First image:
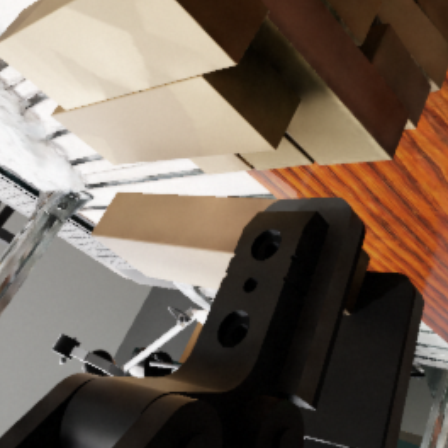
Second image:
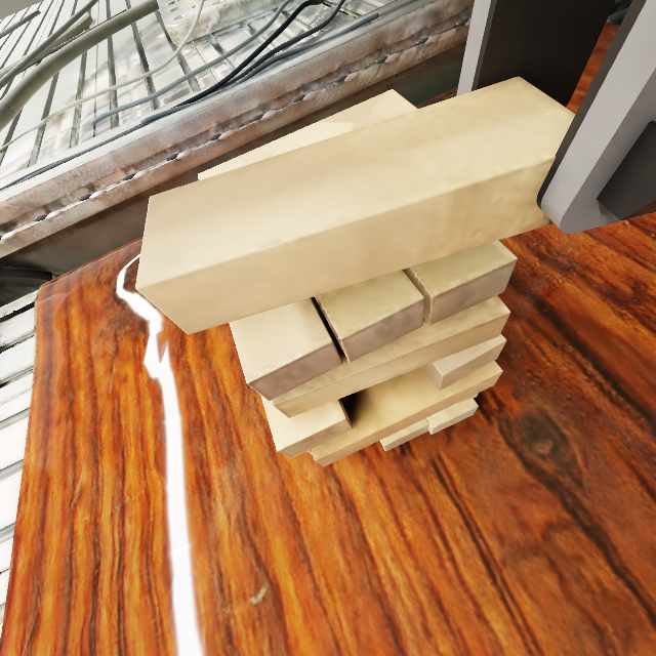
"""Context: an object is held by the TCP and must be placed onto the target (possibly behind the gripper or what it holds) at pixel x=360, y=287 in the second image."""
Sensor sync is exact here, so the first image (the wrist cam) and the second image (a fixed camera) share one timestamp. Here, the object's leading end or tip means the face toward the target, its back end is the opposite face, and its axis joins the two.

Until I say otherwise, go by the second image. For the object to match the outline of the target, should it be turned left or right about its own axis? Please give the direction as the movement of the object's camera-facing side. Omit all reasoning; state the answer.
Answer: Right

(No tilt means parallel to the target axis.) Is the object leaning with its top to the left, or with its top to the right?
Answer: Top to the right

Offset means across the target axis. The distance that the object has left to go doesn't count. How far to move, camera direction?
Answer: 5 mm away from the camera.

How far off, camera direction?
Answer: 5 mm too close to the camera.

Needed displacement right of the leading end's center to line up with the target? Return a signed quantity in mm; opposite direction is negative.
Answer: -1

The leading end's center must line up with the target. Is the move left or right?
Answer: Left
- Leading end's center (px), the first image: (231, 220)
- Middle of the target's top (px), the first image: (255, 142)
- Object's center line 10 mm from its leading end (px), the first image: (215, 254)
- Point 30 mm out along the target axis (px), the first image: (206, 235)
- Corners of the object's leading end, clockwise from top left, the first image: (116, 190), (323, 200), (371, 257), (169, 234)
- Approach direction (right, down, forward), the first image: [0.39, -0.79, 0.47]
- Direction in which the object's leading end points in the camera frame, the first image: [0.37, -0.79, 0.49]
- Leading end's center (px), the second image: (355, 237)
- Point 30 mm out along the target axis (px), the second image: (340, 194)
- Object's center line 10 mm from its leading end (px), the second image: (349, 196)
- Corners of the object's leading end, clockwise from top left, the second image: (190, 250), (498, 152), (567, 220), (188, 336)
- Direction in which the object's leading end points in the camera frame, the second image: [0.19, 0.51, 0.84]
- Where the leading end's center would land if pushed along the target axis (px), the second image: (367, 299)
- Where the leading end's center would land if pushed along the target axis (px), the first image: (266, 152)

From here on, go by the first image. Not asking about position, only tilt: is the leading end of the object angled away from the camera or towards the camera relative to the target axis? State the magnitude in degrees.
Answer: 1 degree away
